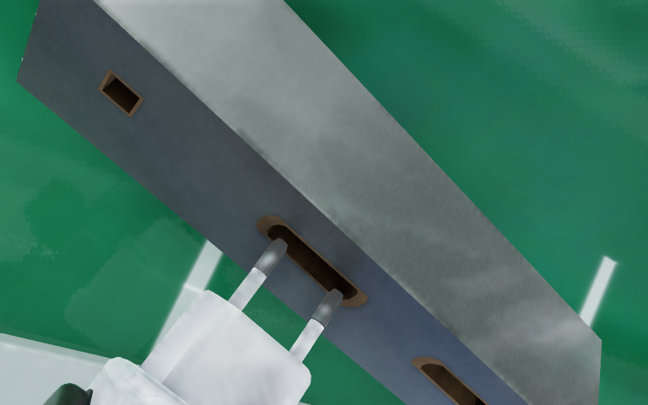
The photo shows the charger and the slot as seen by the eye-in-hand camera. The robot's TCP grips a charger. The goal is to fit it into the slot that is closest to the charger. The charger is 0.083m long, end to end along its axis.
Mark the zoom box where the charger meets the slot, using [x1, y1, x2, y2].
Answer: [170, 155, 420, 405]
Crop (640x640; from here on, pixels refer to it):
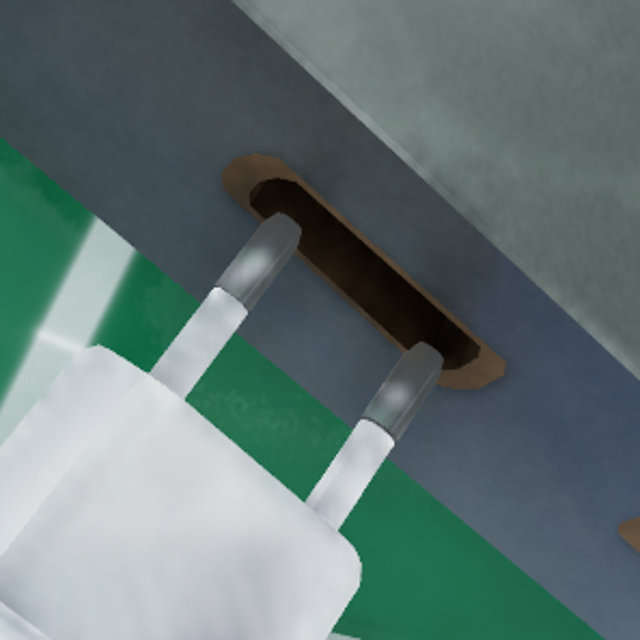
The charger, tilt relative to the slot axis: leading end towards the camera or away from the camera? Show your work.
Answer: If it were straight, the charger would be seen about 59° from end-on
It's seen about 73° from end-on
Its rear end leans 73 - 59 = 14° away from the camera, so its leading end points towards the camera
=> Towards
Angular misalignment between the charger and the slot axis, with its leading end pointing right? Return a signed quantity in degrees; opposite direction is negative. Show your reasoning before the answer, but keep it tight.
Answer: Leading end at (364, 284)
30 mm back along its center line: (158, 574)
If it were straight, that would be at (205, 585)
The difference has a component of 47.7 px left
At about 12.68 px/mm, that's 47.7 / 12.68 = 3.8 mm
Its rear end leans asin(3.8 / 30) = 7° that way, so its leading end points right
=> 7
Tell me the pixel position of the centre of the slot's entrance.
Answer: (366, 277)
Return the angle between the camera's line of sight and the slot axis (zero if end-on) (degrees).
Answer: 59°
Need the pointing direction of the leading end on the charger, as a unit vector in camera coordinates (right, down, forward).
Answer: [0.55, -0.73, 0.40]
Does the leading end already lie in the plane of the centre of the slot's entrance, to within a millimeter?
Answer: Yes
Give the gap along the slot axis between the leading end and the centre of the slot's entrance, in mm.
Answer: 0.6 mm
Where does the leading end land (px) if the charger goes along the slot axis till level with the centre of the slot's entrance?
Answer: (366, 279)
